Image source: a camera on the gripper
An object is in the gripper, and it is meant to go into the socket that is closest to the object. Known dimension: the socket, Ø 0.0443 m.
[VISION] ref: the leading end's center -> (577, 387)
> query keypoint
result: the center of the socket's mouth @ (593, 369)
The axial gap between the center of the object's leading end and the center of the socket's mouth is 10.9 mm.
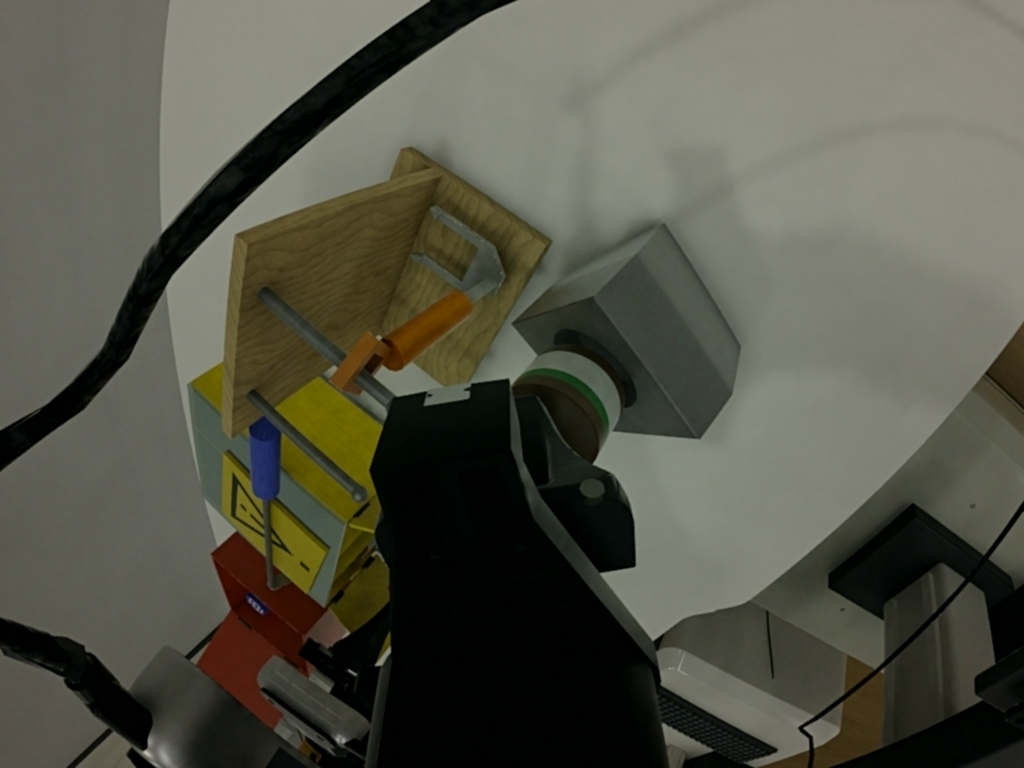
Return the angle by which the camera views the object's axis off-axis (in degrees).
40 degrees
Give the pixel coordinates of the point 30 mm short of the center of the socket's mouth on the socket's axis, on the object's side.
(547, 419)
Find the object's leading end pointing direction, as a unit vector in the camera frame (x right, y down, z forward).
[0.46, -0.52, 0.72]
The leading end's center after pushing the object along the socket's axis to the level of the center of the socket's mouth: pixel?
(594, 369)
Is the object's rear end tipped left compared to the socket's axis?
no
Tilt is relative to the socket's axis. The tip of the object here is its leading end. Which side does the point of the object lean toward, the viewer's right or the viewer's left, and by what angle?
The viewer's left, 5°
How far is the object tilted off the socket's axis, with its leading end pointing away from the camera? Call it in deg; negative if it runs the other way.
+28
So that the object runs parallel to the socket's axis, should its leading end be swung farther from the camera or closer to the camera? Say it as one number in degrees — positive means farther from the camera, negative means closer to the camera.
-28
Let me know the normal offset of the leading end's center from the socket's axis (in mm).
0.4 mm
